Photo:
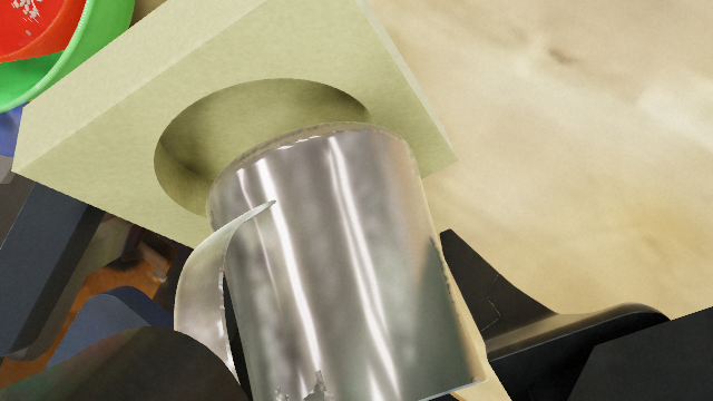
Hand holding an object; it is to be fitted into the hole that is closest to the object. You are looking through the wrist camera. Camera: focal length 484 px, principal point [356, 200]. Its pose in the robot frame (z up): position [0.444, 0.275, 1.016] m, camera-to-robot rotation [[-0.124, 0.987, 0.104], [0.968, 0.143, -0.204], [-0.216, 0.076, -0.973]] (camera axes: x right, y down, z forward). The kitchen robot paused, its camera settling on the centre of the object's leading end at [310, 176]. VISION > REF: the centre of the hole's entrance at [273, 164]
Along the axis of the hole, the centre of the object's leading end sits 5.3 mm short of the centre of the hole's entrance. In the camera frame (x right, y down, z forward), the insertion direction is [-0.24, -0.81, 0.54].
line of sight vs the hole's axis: 51 degrees
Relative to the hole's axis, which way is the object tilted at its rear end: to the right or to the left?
right
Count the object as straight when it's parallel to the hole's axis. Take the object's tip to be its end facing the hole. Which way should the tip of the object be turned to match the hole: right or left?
Right
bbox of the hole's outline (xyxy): [153, 78, 378, 224]
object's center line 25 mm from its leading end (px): [327, 237]
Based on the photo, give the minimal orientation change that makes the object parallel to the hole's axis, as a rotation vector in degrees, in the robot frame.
[5, -8, 1]
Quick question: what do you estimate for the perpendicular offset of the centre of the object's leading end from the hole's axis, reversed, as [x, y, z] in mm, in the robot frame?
[0.9, -10.5, 7.7]
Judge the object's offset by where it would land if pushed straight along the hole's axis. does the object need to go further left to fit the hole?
yes
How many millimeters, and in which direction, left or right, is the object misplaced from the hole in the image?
12 mm, right
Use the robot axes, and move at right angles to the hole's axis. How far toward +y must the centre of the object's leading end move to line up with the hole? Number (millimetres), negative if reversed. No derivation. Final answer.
-11
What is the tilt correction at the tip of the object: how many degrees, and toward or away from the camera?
9° away from the camera
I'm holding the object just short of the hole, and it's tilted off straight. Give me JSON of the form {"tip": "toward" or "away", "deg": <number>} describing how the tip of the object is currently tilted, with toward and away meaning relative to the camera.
{"tip": "toward", "deg": 9}
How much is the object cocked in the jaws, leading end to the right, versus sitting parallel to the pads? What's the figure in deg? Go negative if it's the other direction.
0
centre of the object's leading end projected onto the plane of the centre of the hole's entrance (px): [307, 165]
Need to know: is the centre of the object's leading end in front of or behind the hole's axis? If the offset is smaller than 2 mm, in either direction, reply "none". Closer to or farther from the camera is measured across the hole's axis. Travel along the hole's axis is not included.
behind
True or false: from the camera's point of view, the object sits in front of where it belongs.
False
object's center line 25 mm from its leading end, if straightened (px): [323, 233]
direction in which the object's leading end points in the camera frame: [-0.29, -0.87, 0.40]
